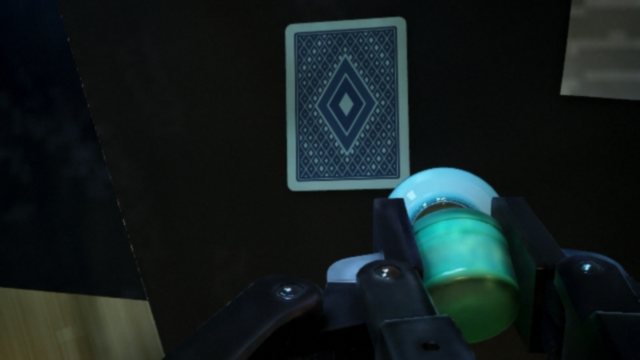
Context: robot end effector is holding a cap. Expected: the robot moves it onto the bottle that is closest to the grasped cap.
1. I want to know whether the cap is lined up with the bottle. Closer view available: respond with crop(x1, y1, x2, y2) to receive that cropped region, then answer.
crop(380, 140, 560, 320)
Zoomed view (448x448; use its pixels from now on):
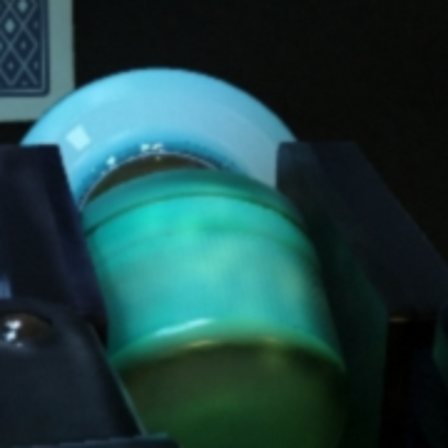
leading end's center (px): [178, 264]
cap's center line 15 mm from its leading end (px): [205, 381]
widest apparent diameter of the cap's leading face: 267 px
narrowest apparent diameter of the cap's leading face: 184 px
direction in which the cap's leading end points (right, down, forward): [-0.01, -0.63, 0.77]
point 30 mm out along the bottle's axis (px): [181, 274]
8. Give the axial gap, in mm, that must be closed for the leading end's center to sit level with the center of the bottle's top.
Hard to tell when looking along the axis: probably 0 to 19 mm. A look from the side would help.
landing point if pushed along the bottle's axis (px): [173, 255]
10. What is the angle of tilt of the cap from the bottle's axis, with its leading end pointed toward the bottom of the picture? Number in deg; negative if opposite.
-42
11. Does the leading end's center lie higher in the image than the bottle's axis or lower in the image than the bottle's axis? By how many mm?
0.0 mm
